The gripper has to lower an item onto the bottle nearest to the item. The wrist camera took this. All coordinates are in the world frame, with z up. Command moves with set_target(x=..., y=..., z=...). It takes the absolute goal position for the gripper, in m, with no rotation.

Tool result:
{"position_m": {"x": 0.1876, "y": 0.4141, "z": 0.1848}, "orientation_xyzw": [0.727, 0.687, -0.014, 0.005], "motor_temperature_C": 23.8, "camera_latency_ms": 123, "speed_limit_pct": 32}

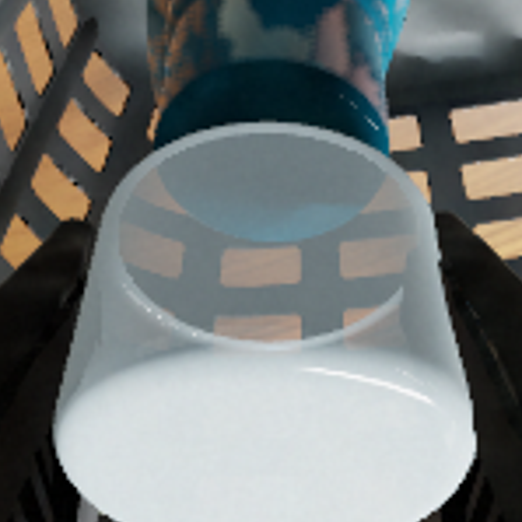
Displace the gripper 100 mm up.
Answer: set_target(x=0.1876, y=0.4141, z=0.2848)
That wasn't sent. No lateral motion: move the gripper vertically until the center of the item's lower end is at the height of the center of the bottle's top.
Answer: set_target(x=0.1876, y=0.4141, z=0.1731)
